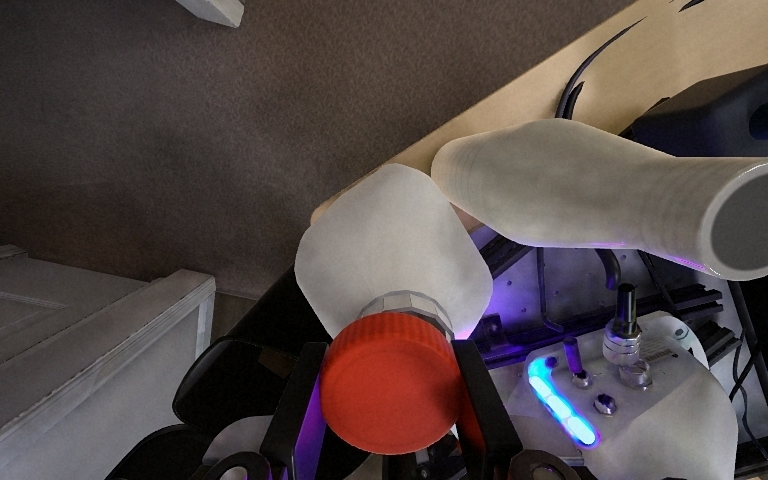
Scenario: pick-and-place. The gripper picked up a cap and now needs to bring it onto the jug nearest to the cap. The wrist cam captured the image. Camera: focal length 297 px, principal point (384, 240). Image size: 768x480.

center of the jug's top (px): (405, 354)
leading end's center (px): (390, 367)
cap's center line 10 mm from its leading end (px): (390, 392)
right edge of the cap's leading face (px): (455, 363)
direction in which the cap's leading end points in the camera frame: [0.01, -0.27, 0.96]
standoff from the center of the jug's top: 6 mm
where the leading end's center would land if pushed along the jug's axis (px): (389, 355)
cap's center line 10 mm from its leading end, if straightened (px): (391, 392)
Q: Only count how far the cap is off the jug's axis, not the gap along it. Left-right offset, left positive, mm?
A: 5 mm
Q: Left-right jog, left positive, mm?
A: -5 mm
